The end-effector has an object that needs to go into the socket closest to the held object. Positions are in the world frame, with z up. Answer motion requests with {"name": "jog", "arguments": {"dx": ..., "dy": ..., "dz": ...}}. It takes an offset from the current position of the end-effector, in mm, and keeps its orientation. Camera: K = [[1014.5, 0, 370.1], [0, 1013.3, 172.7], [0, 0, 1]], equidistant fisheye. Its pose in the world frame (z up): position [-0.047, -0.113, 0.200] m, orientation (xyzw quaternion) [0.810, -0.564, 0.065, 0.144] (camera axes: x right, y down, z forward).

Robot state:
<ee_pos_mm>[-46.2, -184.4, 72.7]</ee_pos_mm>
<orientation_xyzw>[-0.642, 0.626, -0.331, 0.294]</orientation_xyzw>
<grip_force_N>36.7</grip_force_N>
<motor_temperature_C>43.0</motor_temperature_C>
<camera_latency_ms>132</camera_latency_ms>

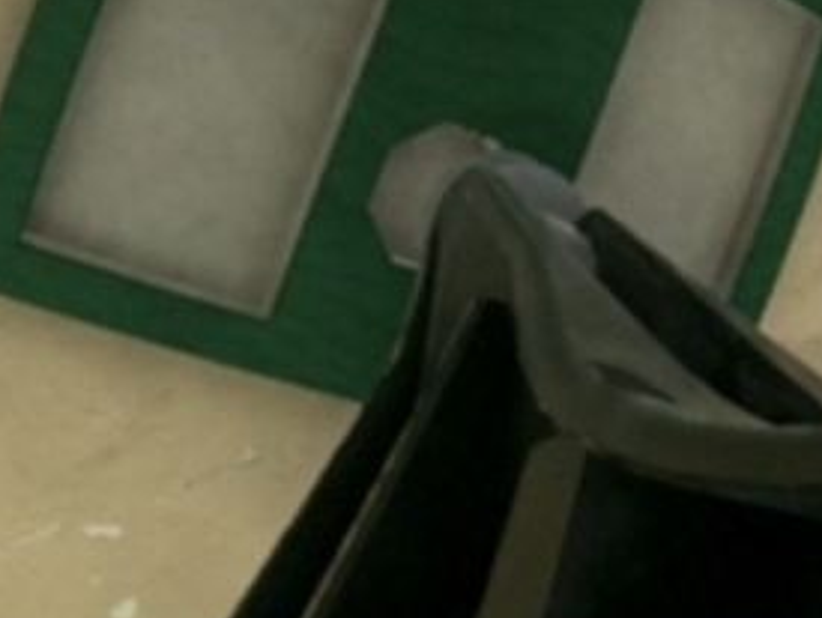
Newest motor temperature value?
43.0 C

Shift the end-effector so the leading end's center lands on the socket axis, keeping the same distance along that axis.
{"name": "jog", "arguments": {"dx": -0.6, "dy": -3.9, "dz": 0.0}}
